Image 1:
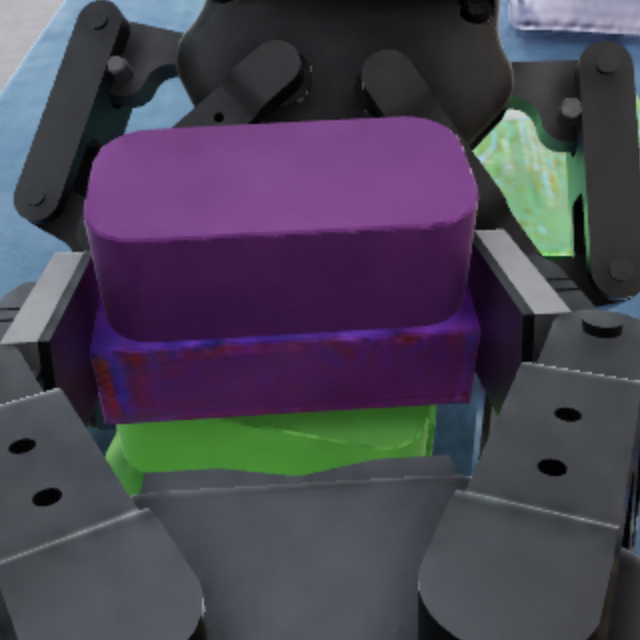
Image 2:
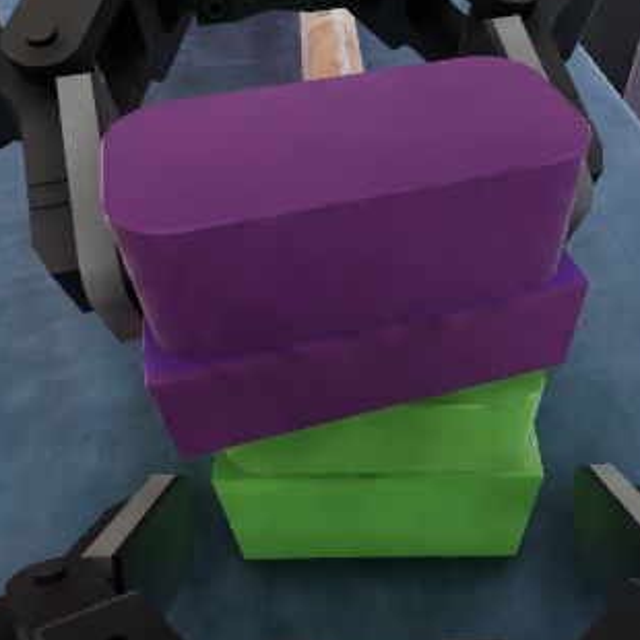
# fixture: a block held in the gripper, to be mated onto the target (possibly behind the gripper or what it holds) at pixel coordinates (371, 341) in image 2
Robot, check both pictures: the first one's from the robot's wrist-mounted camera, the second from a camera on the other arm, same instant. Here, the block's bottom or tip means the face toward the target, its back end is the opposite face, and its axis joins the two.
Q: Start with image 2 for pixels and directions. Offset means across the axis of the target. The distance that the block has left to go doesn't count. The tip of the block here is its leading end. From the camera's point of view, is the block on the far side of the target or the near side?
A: The near side
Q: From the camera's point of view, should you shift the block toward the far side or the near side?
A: The far side
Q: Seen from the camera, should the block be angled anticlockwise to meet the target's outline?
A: No
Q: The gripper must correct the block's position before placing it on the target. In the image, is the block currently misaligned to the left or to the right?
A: To the left
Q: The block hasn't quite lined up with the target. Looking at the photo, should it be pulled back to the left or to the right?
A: It should be pulled back to the right.
